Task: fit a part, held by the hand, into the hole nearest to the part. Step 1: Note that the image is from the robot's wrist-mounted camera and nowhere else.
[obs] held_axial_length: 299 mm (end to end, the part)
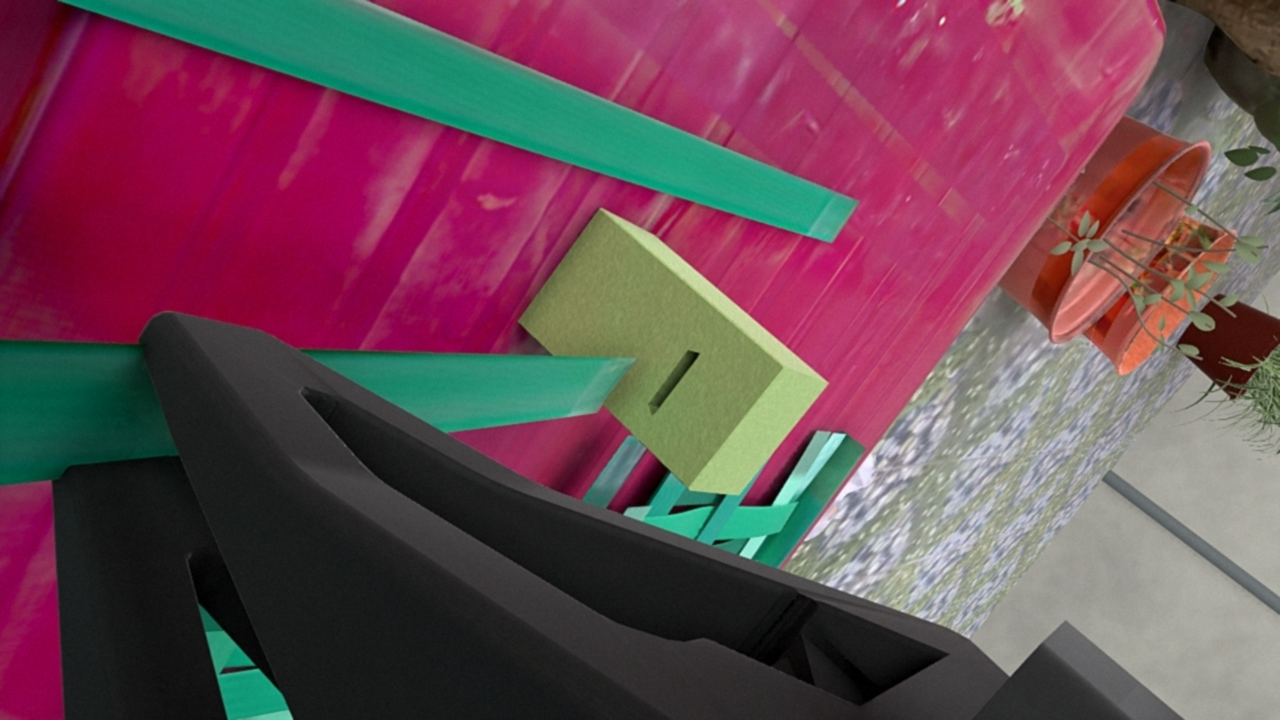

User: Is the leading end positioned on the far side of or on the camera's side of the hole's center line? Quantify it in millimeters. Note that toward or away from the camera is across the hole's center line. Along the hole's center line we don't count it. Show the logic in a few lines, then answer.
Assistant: Leading end at [617, 384], hole at [671, 381]
Gap along the axis ≈ 2.6 mm
Pushed straight in, it lands at [622, 386]
Its miss has a component of 46.0 px away from the camera
Scale that way ≈ 3.99 px/mm
Offset = 46.0 / 3.99 = 11.5 mm
So: far side, 11.5 mm
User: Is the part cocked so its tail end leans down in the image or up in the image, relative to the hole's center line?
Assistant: down
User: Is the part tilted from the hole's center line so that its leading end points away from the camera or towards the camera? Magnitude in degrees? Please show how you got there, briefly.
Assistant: If it were straight, the part would be seen about 30° from end-on
It's seen about 17° from end-on
Its tail end leans 30 - 17 = 13° towards the camera, so its leading end points away from the camera
So: away, 13°
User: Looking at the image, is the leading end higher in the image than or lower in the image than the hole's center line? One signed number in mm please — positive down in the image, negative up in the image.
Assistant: 3.9
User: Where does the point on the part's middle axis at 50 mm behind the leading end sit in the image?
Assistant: [533, 388]
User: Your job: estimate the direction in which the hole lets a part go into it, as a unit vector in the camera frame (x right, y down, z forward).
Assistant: [0.47, 0.14, 0.87]
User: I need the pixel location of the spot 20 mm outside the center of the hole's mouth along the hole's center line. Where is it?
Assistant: [627, 368]
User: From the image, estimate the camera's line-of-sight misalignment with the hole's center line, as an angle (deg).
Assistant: 28°
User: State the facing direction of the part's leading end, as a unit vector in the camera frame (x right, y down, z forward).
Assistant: [0.28, 0.01, 0.96]
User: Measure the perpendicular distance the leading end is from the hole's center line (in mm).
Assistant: 12.2 mm
